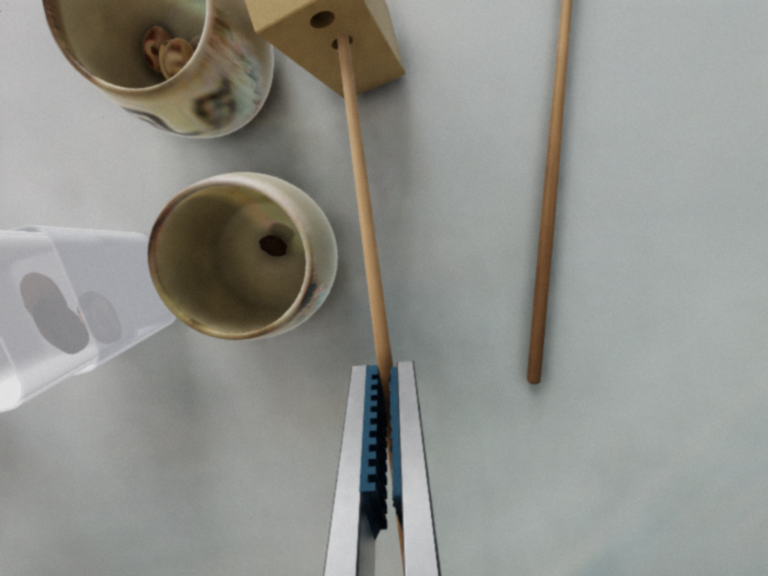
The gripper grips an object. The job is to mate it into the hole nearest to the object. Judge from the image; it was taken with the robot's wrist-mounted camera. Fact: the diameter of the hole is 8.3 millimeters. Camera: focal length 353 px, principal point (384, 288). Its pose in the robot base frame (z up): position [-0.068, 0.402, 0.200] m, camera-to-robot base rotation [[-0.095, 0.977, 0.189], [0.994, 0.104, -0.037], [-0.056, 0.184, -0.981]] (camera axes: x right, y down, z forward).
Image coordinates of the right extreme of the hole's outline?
(334, 15)
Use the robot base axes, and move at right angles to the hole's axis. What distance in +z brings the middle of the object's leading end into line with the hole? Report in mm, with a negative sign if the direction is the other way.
3.1
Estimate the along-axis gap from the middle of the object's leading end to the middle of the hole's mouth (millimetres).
4.1 mm
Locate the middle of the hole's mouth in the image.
(322, 19)
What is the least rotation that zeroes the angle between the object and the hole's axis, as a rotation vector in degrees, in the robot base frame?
[-1, 3, 9]
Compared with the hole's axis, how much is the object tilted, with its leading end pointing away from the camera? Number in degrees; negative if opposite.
3
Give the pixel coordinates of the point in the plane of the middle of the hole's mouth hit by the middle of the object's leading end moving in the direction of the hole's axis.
(338, 20)
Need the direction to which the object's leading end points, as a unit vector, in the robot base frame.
[-0.97, -0.22, -0.06]
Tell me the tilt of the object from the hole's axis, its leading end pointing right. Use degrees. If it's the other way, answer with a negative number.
9
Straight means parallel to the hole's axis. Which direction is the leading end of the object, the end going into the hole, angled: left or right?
right
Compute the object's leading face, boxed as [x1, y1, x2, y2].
[336, 29, 347, 36]
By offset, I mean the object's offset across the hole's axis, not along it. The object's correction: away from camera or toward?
Toward the camera.
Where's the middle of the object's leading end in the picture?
(342, 33)
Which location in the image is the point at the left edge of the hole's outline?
(310, 24)
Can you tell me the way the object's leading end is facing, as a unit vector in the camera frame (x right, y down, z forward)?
[-0.13, -0.99, -0.12]
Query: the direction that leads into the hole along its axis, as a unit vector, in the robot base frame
[-0.93, -0.38, 0.00]
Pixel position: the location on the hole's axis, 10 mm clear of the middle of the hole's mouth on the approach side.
(332, 52)
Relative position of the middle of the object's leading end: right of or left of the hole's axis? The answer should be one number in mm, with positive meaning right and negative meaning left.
5.0
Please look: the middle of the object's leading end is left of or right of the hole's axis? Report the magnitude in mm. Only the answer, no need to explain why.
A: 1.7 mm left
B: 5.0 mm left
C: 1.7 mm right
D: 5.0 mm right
D
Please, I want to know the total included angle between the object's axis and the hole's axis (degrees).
10°
